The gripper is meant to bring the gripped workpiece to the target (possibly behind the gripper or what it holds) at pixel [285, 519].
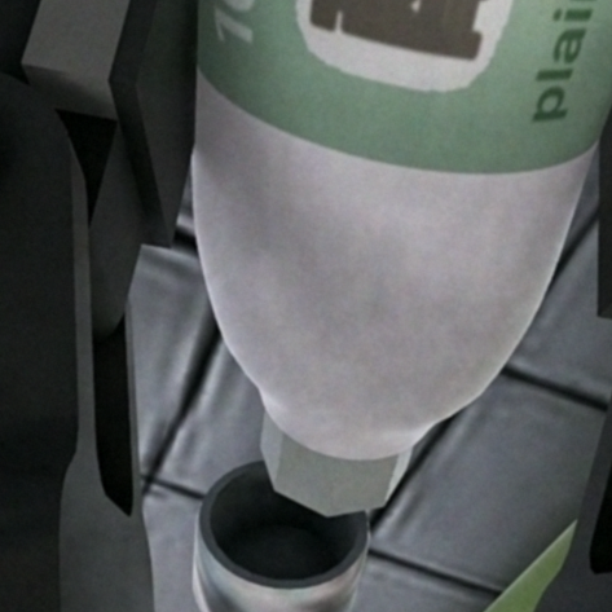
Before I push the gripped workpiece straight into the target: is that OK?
Not yet. Tilt the gripped workpiece's back end 4 degrees away from the camera, pivoting on its leading end. Shift the gripped workpiece 5.4 mm left. Then slide it straight in.
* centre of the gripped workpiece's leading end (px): [333, 458]
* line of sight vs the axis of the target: 41 degrees
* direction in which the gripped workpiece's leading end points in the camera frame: [-0.17, 0.74, 0.65]
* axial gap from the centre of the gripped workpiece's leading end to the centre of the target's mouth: 12.7 mm
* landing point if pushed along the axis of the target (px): [322, 520]
